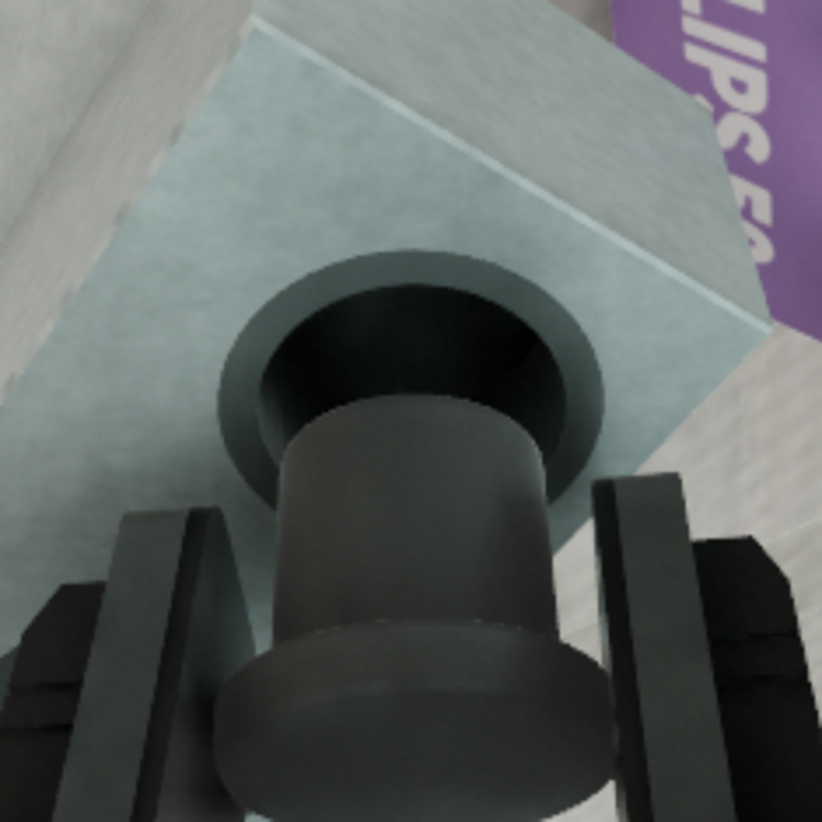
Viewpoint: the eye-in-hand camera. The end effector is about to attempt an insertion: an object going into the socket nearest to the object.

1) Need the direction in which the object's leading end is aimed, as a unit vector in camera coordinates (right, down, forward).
[-0.06, -0.87, 0.48]
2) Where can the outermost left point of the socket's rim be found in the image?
(257, 418)
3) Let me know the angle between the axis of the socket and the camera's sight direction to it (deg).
39
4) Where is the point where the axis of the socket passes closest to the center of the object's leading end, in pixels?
(415, 460)
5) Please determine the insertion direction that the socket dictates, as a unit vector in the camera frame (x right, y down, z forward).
[-0.08, -0.68, 0.73]
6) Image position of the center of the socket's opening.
(412, 412)
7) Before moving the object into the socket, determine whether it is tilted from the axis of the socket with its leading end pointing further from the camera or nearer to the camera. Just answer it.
nearer
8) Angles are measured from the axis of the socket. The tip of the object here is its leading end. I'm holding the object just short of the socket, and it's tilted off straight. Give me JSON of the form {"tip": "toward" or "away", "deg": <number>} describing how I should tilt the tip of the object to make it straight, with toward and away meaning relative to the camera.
{"tip": "away", "deg": 18}
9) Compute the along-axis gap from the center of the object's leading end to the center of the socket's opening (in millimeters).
6
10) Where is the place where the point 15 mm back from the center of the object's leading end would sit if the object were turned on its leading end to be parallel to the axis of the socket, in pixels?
(417, 587)
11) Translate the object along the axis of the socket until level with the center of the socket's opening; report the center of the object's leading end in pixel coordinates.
(409, 411)
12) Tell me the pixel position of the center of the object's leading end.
(411, 459)
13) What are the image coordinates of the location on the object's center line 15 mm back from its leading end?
(415, 623)
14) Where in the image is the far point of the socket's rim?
(417, 526)
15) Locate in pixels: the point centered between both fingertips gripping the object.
(416, 633)
